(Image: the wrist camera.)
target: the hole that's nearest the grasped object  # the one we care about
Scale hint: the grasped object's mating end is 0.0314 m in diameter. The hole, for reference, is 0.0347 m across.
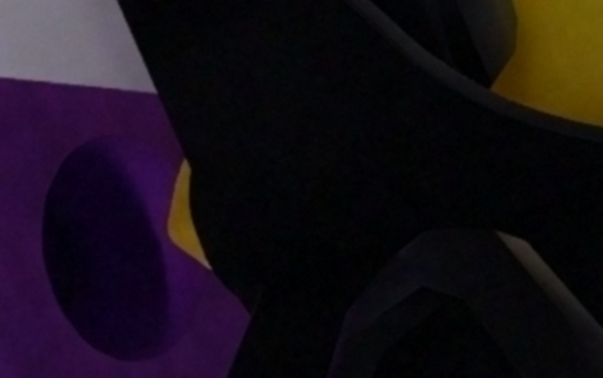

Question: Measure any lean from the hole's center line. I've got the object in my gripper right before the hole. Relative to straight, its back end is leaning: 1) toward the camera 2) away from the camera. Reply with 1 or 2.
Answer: 2
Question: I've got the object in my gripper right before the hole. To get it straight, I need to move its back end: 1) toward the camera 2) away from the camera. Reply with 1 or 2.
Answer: 1
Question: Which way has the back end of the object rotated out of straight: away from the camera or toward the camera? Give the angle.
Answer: Away from the camera, 21°
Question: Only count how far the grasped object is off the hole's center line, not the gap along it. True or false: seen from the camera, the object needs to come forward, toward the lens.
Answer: True
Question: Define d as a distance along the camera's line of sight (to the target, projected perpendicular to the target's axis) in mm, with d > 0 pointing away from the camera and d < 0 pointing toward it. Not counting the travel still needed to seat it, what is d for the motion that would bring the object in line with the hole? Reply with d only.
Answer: -4
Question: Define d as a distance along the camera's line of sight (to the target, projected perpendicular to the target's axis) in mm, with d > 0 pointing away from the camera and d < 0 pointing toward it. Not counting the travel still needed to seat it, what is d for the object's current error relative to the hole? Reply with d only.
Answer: 4
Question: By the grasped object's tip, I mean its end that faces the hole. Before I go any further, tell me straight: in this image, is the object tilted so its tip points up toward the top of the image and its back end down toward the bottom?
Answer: No
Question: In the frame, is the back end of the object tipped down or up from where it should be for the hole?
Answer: up
